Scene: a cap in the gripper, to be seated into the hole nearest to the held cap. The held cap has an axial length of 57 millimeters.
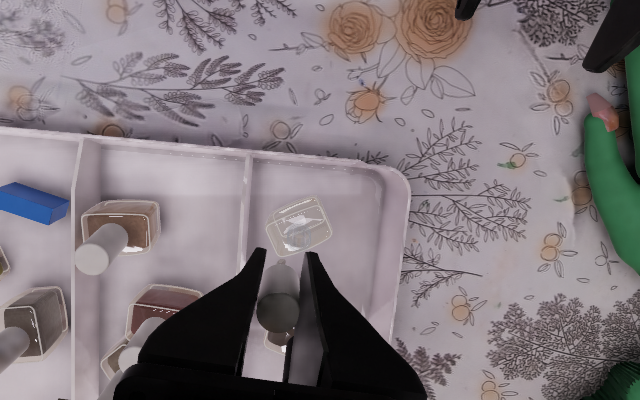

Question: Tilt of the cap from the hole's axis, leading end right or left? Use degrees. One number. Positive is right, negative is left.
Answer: -1
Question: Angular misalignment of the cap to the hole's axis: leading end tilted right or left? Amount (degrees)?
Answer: 1° left
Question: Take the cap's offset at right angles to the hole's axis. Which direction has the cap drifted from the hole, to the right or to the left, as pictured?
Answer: It has drifted to the left.
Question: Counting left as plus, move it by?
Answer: -7.8 mm
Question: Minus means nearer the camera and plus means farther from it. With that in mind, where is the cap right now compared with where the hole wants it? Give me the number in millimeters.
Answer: +8.3 mm
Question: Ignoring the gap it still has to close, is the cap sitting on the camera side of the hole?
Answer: No
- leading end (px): (281, 260)
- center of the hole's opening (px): (299, 241)
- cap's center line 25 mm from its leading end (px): (280, 280)
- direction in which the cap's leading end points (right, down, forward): [-0.06, -0.20, 0.98]
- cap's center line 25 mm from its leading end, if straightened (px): (279, 280)
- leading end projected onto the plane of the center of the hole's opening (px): (281, 257)
